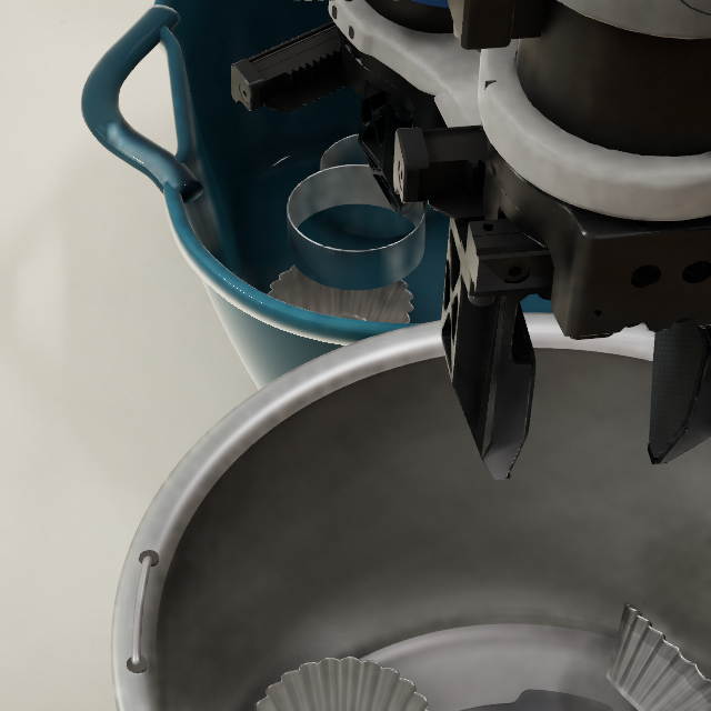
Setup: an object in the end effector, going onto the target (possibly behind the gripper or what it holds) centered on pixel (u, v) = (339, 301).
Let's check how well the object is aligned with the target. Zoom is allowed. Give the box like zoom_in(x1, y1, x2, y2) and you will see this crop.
zoom_in(240, 140, 530, 430)
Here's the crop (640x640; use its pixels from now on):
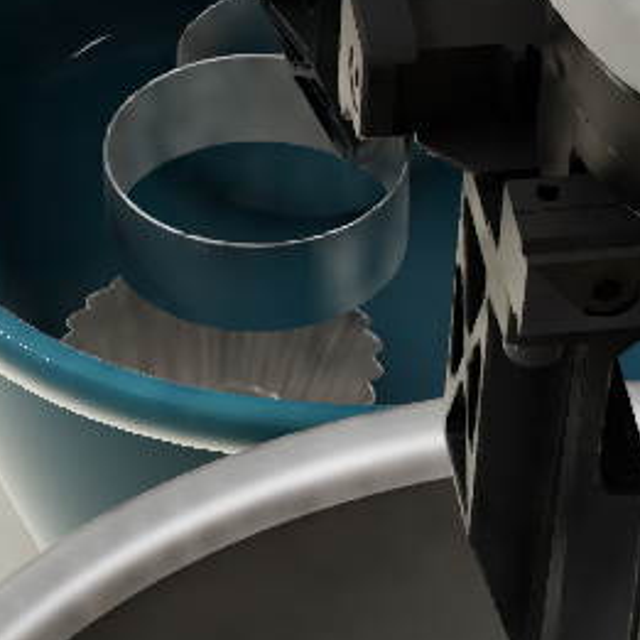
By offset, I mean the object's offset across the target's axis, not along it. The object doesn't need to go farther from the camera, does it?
Yes, it does.
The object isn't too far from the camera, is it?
No, it isn't.
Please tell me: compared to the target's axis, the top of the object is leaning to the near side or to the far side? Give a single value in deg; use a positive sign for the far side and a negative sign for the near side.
-1
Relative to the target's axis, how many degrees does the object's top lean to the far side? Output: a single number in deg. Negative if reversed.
-1
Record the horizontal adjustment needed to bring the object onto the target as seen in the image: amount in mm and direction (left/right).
6.0 mm left
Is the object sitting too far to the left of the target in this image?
No
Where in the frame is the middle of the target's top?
(219, 357)
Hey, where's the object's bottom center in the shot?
(257, 233)
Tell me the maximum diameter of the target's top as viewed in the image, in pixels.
331 px
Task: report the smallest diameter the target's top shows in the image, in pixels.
216 px
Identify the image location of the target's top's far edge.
(220, 250)
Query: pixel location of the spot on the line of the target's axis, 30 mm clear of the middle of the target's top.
(219, 214)
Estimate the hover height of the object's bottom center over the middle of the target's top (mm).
29.7 mm
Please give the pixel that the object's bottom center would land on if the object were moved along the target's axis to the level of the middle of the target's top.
(255, 375)
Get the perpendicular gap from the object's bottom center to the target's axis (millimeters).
7.4 mm
